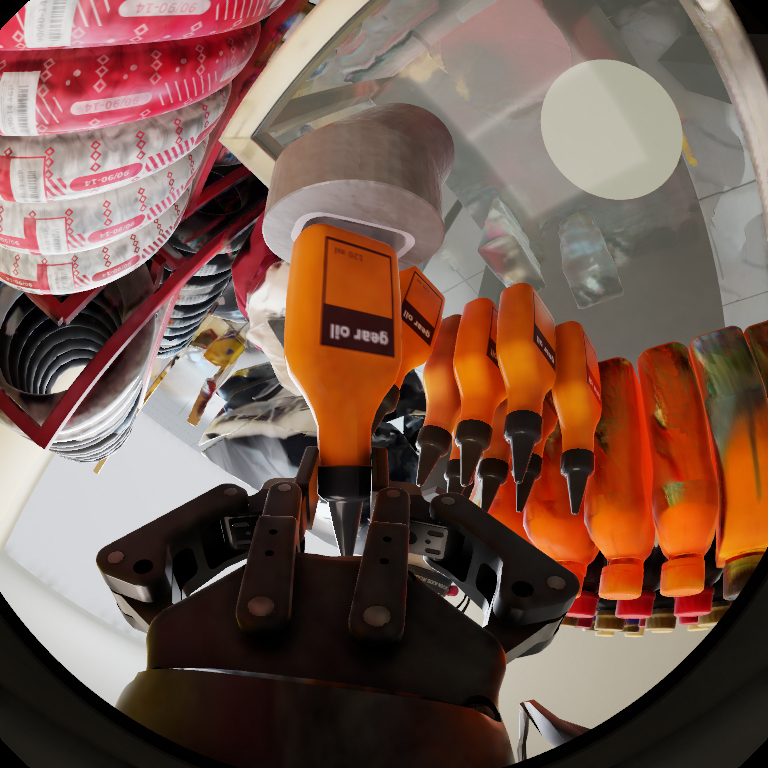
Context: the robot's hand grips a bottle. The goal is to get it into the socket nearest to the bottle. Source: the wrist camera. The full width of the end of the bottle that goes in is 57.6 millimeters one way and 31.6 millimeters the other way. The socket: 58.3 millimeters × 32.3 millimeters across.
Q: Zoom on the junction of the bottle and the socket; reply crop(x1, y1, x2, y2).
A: crop(70, 120, 520, 570)
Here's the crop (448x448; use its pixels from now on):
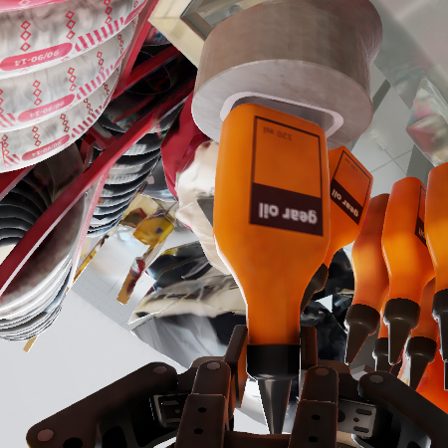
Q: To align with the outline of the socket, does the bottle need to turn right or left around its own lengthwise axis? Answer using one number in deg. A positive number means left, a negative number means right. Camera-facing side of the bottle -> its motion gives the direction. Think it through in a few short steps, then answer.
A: Across its leading end, its midline runs from (229, 112) to (315, 138)
Matched to the socket, that would run from (227, 116) to (318, 135)
So it's rolled about 7° right
Answer: 7
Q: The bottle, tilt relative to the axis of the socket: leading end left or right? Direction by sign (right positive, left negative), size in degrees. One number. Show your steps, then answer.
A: Leading end at (274, 125)
50 mm back along its center line: (273, 208)
If it were straight, that would be at (272, 211)
The difference has a component of 1.1 px right
At about 2.0 px/mm, that's 1.1 / 2.0 = 0.6 mm
Its tail end leans asin(0.6 / 50) = 1° that way, so its leading end points left
Answer: -1
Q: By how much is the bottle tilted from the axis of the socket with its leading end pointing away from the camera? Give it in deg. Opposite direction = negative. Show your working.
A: If it were straight, the bottle would be seen about 59° from end-on
It's seen about 55° from end-on
Its tail end leans 59 - 55 = 4° toward the camera, so its leading end points away from the camera
Answer: 4
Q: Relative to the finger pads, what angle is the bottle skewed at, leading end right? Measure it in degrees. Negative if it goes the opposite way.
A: -3
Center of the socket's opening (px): (282, 118)
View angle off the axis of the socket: 58°
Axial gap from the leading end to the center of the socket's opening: 4.3 mm
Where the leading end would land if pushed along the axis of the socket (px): (275, 118)
